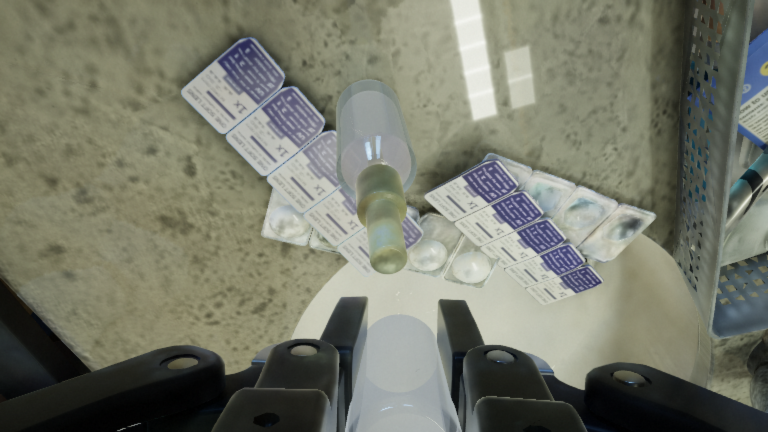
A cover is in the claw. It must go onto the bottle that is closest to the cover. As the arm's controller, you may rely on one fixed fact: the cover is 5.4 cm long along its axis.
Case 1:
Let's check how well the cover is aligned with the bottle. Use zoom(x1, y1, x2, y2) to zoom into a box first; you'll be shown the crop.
zoom(300, 132, 600, 432)
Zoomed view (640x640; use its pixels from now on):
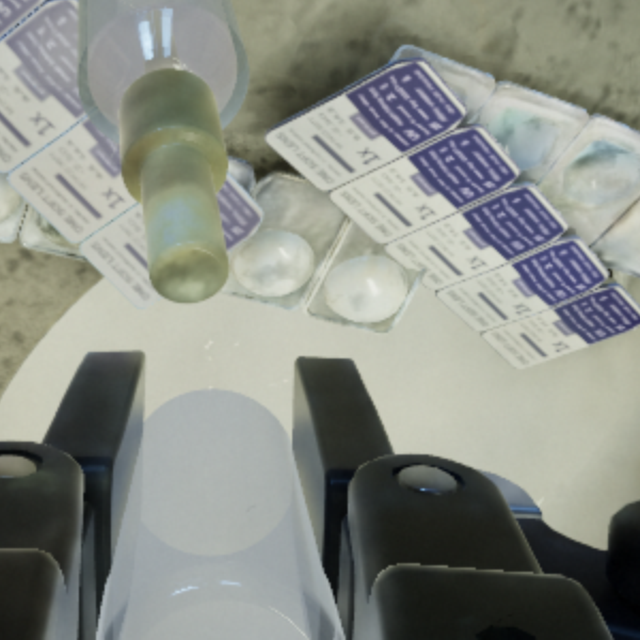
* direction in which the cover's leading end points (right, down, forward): [0.02, -0.03, 1.00]
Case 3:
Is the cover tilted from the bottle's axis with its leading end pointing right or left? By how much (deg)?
1.4° right
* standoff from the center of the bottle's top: 33 mm
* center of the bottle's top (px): (190, 276)
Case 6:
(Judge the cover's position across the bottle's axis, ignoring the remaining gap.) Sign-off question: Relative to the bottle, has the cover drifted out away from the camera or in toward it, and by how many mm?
Out away from the camera, 5 mm
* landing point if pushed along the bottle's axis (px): (190, 302)
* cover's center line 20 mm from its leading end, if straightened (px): (228, 615)
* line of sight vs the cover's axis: 17.1°
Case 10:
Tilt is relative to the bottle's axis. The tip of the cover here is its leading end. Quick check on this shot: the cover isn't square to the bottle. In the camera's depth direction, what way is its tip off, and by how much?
Away from the camera, 32.1°
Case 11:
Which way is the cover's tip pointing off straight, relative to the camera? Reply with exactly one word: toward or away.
away
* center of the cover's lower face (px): (211, 472)
